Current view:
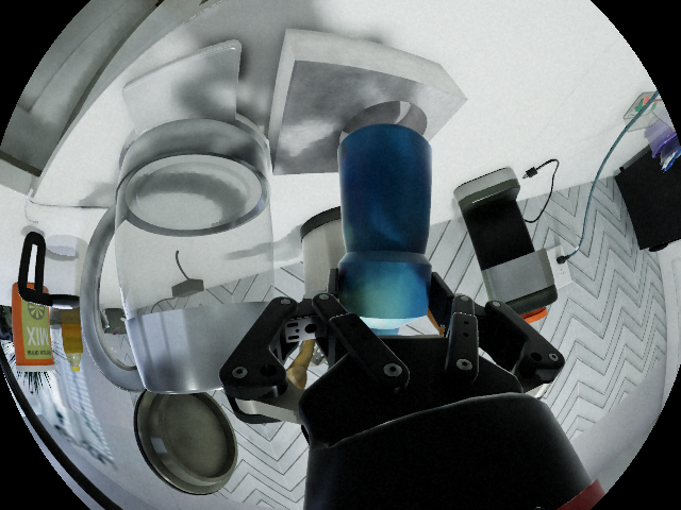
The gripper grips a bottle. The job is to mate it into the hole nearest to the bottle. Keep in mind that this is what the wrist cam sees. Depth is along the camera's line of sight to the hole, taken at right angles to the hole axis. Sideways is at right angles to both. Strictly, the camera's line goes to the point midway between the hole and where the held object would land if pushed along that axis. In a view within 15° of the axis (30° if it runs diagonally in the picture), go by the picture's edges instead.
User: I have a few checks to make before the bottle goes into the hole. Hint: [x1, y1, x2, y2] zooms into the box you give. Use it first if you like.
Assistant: [200, 40, 560, 400]
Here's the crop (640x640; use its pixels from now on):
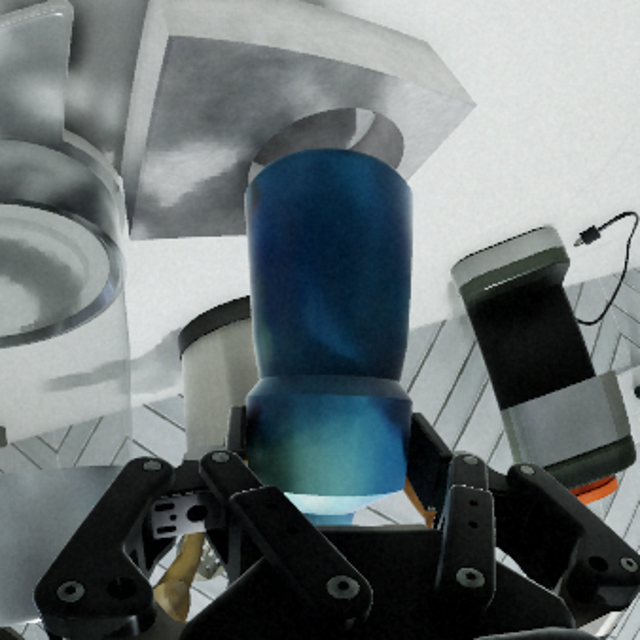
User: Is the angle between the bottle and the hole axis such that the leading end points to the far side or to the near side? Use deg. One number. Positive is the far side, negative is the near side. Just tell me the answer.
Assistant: -2
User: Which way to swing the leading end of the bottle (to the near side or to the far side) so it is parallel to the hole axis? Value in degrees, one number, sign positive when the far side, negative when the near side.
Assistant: 2
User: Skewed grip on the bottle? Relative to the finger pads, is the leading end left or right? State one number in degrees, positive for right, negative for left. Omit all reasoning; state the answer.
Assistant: 0
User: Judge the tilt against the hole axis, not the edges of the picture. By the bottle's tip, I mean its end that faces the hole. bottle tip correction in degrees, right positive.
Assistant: -18
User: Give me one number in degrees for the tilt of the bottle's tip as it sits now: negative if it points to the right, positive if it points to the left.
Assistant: -18°
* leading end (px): (329, 192)
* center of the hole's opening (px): (328, 167)
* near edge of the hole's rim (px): (306, 116)
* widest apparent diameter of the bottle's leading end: 156 px
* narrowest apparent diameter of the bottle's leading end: 78 px
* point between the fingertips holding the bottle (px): (325, 426)
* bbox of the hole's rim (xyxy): [248, 108, 404, 214]
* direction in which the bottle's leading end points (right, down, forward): [0.04, -0.99, 0.09]
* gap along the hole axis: 12.2 mm
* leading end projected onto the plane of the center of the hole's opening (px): (320, 171)
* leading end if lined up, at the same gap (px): (337, 188)
